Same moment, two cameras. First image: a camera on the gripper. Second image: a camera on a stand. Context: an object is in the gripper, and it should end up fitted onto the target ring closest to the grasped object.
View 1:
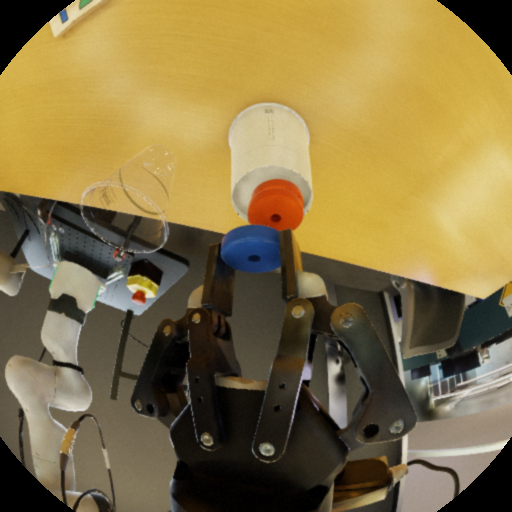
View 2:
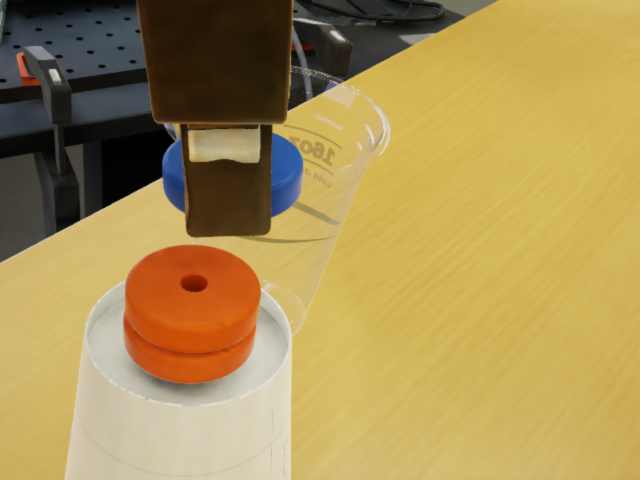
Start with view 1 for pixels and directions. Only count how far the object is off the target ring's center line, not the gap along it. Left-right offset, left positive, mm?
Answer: 12.9 mm

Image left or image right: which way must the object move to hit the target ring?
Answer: Image right

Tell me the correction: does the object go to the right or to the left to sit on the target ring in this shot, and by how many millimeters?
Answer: To the right, 12.9 millimeters

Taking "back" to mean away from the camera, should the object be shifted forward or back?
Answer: back

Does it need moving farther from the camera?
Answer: Yes.

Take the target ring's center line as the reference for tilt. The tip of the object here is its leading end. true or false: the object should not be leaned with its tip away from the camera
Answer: false

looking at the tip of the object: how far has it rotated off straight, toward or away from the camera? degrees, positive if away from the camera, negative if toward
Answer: -5°

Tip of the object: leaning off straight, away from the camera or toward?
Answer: Toward
